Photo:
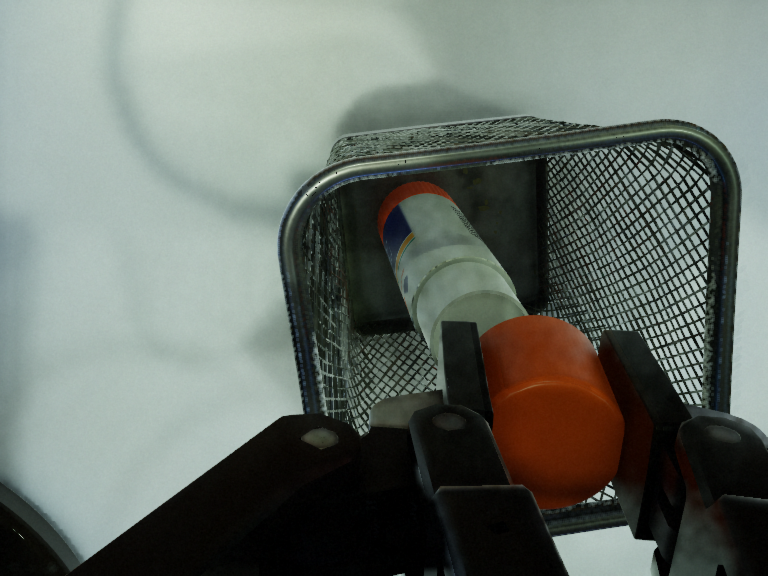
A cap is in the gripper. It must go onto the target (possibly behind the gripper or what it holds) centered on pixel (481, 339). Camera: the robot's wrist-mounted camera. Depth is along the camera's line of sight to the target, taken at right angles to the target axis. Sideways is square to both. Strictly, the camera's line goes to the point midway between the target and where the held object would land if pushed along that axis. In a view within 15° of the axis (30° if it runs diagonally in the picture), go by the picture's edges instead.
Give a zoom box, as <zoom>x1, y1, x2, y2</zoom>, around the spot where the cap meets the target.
<zoom>370, 210, 660, 500</zoom>
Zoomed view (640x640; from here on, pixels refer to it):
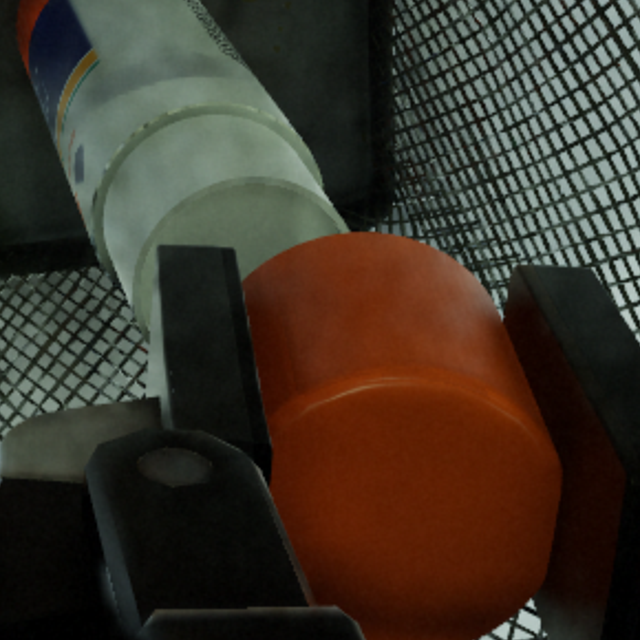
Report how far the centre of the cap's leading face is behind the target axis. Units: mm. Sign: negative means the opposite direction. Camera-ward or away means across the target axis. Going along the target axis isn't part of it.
-0.9
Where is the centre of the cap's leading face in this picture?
x=354, y=368
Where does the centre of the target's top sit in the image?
x=246, y=284
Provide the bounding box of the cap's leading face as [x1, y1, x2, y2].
[202, 230, 507, 498]
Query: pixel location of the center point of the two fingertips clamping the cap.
x=357, y=358
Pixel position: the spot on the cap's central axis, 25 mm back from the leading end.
x=395, y=524
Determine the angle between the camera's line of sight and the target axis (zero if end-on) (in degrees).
27°
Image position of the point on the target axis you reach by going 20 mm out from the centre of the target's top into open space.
x=293, y=371
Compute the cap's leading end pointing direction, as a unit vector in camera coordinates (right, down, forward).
[0.03, -0.39, 0.92]
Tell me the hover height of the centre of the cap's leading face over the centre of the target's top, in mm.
26.3 mm
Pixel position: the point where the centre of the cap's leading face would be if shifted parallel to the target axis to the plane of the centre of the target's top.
x=284, y=254
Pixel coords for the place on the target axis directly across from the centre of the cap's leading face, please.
x=310, y=402
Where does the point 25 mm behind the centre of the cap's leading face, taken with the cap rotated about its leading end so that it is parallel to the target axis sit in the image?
x=442, y=512
